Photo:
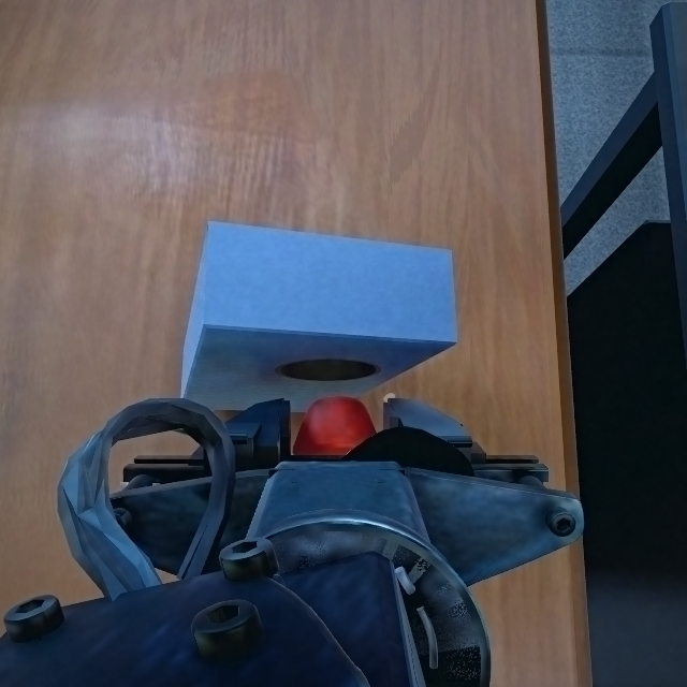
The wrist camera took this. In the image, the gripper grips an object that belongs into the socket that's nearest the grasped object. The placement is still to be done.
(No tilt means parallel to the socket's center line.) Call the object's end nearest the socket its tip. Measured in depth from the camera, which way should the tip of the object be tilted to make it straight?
Toward the camera
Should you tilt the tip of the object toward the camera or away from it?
toward
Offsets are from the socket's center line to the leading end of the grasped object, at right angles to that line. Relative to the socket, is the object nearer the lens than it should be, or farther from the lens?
Farther
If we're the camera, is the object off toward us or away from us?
away from us
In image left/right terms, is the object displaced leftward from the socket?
No
